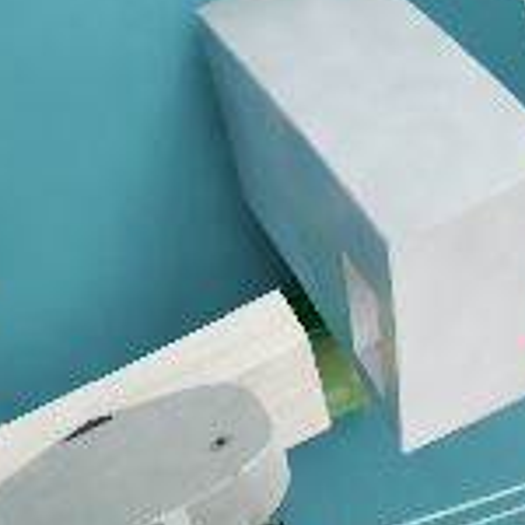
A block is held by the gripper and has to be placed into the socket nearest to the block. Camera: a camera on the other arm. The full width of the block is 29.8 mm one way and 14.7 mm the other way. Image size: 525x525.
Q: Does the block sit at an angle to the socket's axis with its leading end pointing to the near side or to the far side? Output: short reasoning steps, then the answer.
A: If it were straight, the block would be seen about 79° from end-on
It's seen about 83° from end-on
Its tail end leans 83 - 79 = 4° to the far side, so its leading end points to the near side
Answer: near side
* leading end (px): (306, 359)
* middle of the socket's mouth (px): (364, 326)
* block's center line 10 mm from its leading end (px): (263, 380)
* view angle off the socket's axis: 76 degrees
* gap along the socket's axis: 14.6 mm
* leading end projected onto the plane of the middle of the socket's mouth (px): (368, 331)
